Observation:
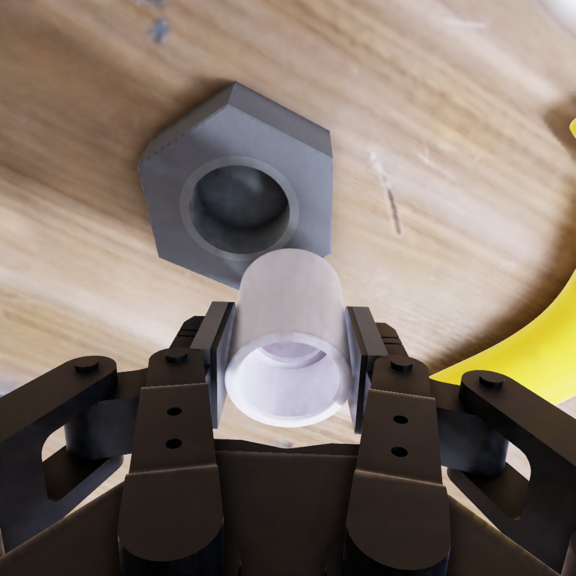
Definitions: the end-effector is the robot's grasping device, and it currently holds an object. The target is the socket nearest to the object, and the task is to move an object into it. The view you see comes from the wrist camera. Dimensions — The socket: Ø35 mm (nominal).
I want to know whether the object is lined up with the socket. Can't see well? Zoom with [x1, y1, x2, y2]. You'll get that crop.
[130, 130, 470, 470]
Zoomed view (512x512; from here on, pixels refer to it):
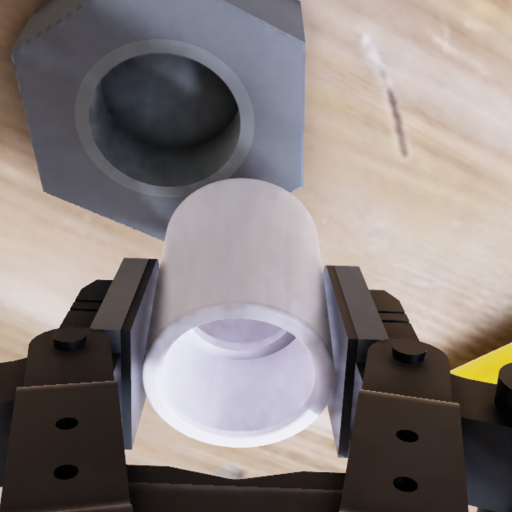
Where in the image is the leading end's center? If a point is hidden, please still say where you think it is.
[241, 244]
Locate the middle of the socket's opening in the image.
[164, 123]
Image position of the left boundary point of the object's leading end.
[165, 236]
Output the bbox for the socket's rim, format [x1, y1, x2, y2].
[89, 52, 240, 186]
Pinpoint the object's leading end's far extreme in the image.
[233, 303]
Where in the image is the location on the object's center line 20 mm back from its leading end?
[240, 299]
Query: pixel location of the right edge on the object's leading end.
[316, 251]
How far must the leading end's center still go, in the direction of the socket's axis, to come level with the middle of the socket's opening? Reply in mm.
21.6 mm
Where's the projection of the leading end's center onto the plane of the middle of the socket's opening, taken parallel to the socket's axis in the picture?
[243, 189]
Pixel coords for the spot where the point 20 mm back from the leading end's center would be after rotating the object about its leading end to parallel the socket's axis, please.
[240, 305]
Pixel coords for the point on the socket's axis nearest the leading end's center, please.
[155, 175]
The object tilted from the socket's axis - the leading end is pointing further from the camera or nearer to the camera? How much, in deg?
5° further
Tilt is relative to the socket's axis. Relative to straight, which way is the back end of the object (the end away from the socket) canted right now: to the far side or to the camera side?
Camera side
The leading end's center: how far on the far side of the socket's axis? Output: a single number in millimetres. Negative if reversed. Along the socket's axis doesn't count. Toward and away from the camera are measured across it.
+15.8
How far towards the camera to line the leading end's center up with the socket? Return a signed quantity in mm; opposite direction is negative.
+15.8
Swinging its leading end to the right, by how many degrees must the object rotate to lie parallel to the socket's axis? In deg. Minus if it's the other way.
0
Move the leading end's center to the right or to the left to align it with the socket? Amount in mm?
20.0 mm left
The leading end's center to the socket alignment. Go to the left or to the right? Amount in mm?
20.0 mm left
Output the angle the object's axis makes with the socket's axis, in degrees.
5
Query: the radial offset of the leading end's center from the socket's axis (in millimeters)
25.5
